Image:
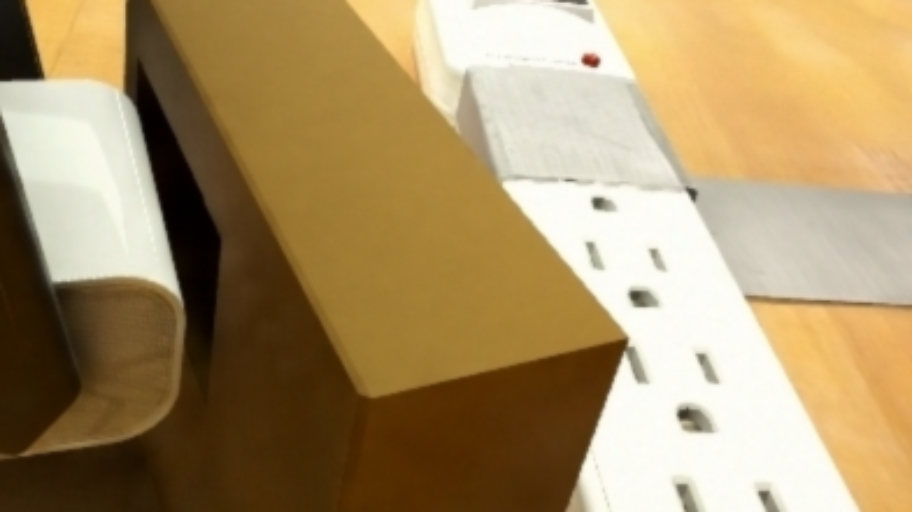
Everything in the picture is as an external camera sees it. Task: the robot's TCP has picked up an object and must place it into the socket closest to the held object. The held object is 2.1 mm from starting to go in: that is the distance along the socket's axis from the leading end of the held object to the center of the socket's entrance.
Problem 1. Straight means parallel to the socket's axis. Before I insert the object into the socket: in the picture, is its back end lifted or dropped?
Lifted

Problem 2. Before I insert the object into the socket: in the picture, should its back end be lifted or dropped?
Dropped

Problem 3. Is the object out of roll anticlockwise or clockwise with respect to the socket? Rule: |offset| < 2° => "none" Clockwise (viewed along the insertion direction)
none

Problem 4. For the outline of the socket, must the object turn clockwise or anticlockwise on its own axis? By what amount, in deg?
1° anticlockwise

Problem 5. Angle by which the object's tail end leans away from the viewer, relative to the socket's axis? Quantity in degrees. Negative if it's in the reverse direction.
4

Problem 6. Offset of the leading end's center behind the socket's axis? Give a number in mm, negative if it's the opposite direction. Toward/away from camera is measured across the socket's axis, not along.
0
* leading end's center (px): (157, 244)
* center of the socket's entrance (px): (170, 220)
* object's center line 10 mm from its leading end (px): (80, 250)
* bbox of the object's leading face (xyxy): [135, 98, 188, 414]
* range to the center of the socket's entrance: 14.5 cm
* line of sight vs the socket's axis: 77°
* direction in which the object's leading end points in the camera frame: [0.93, -0.03, 0.36]
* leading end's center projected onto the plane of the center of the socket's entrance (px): (173, 241)
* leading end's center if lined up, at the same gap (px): (154, 223)
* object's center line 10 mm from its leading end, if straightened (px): (81, 255)
